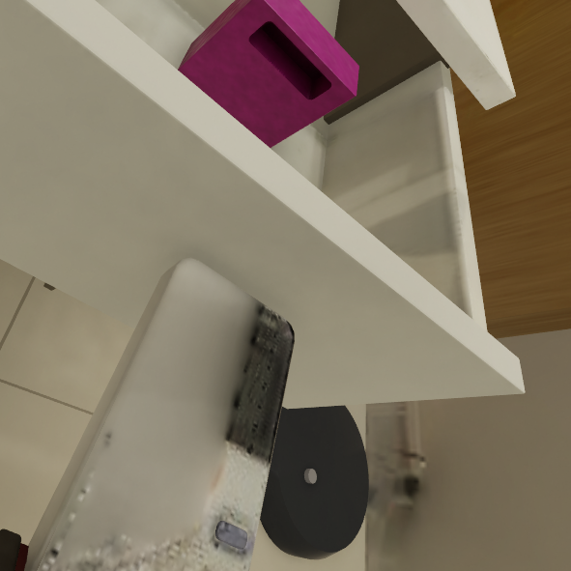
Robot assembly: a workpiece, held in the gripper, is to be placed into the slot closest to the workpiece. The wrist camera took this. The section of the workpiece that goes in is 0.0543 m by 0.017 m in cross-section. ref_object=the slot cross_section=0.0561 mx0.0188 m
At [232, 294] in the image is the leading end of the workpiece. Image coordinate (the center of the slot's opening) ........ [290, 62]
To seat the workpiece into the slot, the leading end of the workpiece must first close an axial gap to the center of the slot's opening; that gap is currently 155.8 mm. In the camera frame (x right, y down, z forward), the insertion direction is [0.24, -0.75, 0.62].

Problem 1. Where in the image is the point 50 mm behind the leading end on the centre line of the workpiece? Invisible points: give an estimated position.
[188, 428]
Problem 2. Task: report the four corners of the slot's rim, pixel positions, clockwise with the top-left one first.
[246, 39], [269, 18], [334, 85], [309, 101]
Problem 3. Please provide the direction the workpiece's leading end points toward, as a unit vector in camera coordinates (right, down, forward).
[0.29, -0.68, 0.67]
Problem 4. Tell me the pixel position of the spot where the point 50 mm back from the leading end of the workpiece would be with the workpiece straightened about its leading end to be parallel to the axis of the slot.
[197, 435]
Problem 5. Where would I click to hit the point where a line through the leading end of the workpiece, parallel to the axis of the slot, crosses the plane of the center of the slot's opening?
[291, 62]
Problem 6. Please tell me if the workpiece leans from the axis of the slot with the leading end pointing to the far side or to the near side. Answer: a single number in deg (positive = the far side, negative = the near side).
5
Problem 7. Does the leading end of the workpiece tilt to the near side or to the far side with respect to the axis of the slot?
Far side
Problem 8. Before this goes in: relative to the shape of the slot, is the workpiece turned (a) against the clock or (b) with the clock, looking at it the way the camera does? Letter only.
a
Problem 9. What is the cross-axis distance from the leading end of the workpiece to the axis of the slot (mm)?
0.8 mm
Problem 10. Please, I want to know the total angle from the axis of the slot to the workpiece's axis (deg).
6 deg
